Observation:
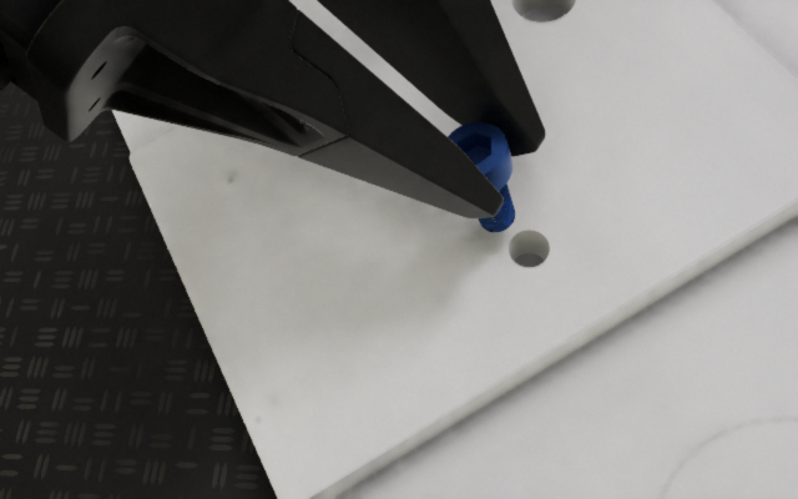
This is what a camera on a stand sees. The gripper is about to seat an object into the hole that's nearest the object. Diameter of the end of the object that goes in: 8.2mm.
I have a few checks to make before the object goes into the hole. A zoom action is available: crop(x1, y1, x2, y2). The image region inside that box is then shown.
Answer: crop(420, 130, 590, 300)
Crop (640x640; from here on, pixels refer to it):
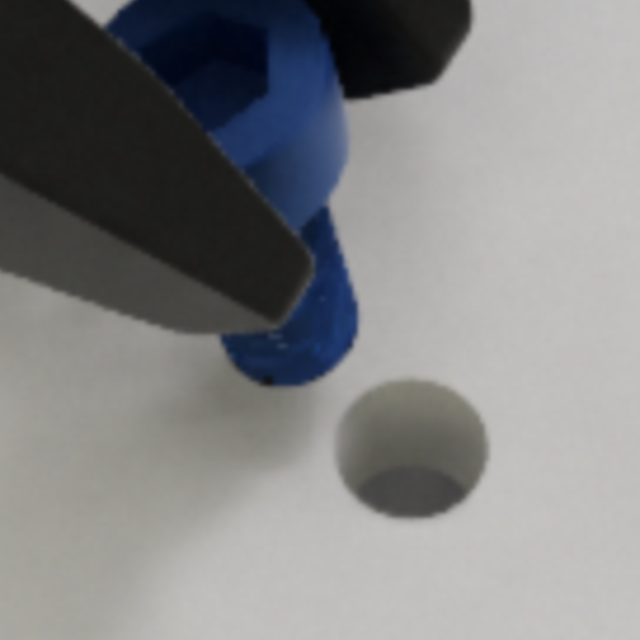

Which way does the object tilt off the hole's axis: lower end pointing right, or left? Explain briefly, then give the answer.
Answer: Lower end at (291, 328)
20 mm back along its center line: (229, 152)
If it were straight, that would be at (275, 167)
The difference has a component of 45.0 px left
At about 19.11 px/mm, that's 45.0 / 19.11 = 2.4 mm
Its upper end leans asin(2.4 / 20) = 7° that way, so its lower end points right
Answer: right

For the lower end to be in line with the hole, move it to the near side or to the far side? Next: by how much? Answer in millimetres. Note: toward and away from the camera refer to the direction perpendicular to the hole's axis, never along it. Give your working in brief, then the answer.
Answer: Lower end at (291, 328), hole at (410, 447)
Gap along the axis ≈ 5.9 mm
Pushed straight in, it lands at (295, 369)
Its miss has a component of 84.7 px to the far side
Scale that way ≈ 15.02 px/mm
Offset = 84.7 / 15.02 = 5.6 mm
Answer: 5.6 mm to the near side

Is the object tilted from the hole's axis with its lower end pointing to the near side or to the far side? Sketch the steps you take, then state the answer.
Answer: Lower end at (291, 328)
20 mm back along its center line: (229, 152)
If it were straight, that would be at (275, 167)
The difference has a component of 19.6 px to the far side
At about 16.68 px/mm, that's 19.6 / 16.68 = 1.2 mm
Its upper end leans asin(1.2 / 20) = 3° that way, so its lower end points to the near side
Answer: near side

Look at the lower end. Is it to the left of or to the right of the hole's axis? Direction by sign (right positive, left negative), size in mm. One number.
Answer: -6.7

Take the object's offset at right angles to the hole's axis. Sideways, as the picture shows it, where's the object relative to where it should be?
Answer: Too far left

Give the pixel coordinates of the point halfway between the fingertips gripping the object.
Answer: (329, 178)

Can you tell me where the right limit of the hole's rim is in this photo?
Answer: (487, 443)

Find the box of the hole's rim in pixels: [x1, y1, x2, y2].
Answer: [335, 380, 485, 516]

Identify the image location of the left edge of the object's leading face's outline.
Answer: (222, 336)

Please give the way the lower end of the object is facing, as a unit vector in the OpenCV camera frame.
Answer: [0.29, 0.43, 0.86]

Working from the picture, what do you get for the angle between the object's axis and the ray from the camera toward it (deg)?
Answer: 30
